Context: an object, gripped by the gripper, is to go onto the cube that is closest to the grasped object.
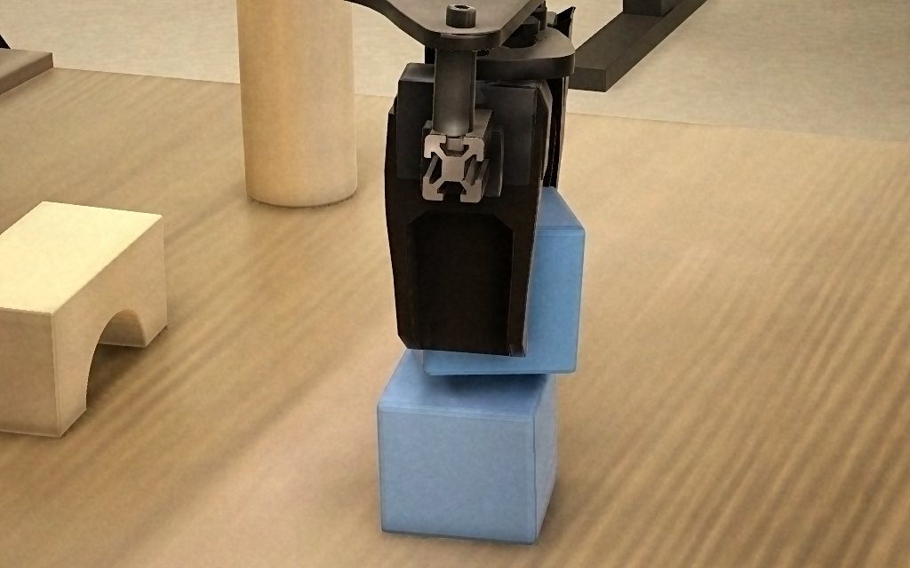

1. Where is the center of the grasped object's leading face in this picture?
(486, 346)

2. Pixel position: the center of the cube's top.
(468, 375)

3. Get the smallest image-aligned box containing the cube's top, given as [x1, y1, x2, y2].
[372, 339, 558, 413]

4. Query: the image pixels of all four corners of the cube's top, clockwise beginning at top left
(408, 339), (558, 349), (532, 413), (372, 402)

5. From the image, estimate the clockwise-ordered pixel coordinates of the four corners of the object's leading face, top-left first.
(399, 320), (545, 319), (578, 373), (422, 375)

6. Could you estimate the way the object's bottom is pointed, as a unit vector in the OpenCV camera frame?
[-0.05, 0.95, 0.32]

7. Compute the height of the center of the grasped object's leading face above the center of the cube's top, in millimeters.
3.4

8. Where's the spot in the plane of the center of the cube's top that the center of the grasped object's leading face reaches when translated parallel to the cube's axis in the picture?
(486, 362)

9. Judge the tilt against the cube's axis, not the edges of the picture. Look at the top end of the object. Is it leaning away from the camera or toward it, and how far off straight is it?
Away from the camera, 3 degrees

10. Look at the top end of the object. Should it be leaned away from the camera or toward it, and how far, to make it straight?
Toward the camera, 3 degrees

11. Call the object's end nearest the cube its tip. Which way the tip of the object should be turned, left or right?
It should be turned to the right.

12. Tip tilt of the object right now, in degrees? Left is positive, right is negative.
+4°

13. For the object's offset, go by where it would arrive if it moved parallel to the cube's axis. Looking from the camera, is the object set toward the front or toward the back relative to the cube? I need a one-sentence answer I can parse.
It is set toward the back.

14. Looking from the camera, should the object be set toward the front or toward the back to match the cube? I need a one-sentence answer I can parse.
It should be set toward the front.

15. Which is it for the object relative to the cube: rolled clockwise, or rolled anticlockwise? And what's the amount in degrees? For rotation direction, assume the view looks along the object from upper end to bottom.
21 degrees anticlockwise

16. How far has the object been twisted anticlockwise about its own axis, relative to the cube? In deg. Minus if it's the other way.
21

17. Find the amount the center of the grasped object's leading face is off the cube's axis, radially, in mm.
6.5
